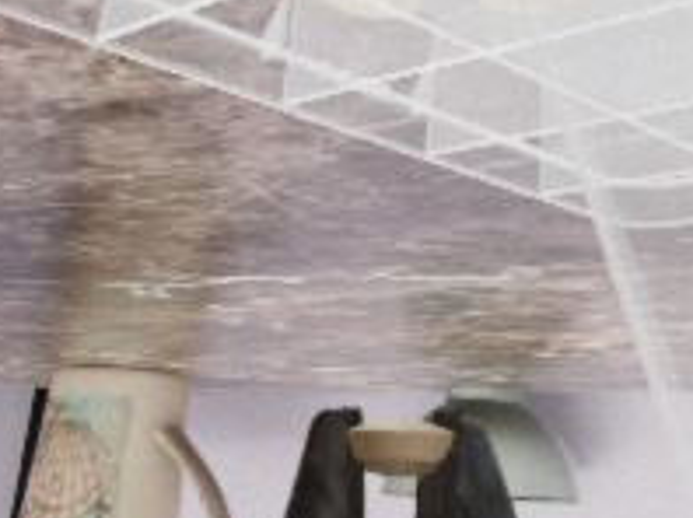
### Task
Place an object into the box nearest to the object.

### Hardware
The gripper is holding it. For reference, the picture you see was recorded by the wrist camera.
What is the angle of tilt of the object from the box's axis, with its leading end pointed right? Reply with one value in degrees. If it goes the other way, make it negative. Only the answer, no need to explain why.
-1

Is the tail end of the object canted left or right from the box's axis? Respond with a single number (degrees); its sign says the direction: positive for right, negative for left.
+1

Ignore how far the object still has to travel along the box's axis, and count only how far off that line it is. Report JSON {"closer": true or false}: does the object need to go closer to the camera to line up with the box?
{"closer": true}

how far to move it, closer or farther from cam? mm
closer, 2.3 mm

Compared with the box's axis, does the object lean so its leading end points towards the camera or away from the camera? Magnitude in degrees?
0°

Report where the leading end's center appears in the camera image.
(400, 418)

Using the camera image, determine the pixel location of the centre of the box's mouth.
(451, 111)

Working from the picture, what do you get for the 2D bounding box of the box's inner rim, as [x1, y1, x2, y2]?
[286, 55, 618, 154]

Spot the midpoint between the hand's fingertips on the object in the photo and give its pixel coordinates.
(393, 445)

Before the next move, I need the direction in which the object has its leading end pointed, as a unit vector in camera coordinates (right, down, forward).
[0.02, -0.92, 0.40]

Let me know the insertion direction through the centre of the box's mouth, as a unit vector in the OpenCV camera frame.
[0.04, -0.91, 0.41]

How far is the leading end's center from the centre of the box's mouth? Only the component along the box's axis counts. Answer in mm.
33.5 mm

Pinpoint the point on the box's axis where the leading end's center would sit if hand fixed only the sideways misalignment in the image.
(436, 418)

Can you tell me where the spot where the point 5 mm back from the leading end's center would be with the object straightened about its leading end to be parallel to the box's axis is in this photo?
(397, 469)
